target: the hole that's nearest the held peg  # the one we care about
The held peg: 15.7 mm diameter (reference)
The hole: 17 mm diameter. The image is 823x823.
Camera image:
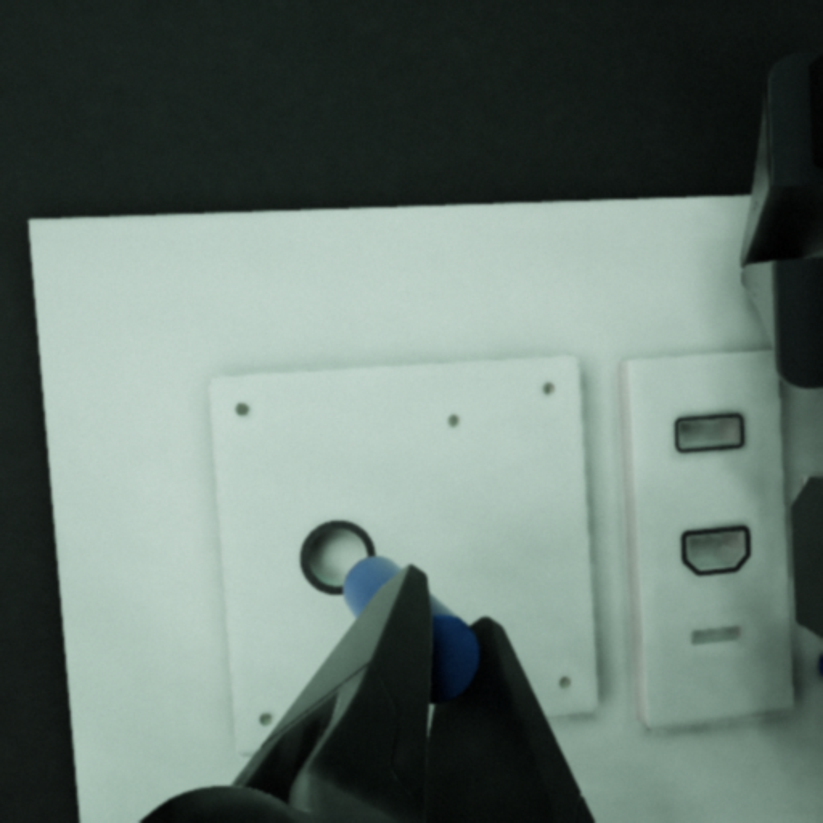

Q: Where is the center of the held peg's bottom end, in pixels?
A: (374, 587)
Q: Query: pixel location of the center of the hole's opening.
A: (338, 557)
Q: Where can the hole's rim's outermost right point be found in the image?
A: (367, 556)
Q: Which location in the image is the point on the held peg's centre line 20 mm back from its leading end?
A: (395, 611)
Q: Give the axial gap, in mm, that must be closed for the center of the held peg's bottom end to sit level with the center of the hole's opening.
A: Hard to tell from nearly end-on: roughly 14 to 35 mm. A look from the side would settle it.
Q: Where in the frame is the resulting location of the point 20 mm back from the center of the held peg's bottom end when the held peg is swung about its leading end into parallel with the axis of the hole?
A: (380, 614)
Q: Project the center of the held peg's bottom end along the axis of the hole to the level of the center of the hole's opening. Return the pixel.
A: (367, 555)
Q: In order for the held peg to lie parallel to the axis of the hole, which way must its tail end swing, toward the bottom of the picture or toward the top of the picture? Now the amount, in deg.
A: 1° down
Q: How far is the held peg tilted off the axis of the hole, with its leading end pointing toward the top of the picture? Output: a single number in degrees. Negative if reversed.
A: -1
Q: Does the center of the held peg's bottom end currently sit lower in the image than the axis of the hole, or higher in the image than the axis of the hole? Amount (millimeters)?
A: 0 mm
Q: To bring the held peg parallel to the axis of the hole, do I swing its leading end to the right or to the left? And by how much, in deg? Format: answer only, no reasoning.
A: 10° right
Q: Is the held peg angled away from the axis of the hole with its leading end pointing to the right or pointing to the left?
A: Left
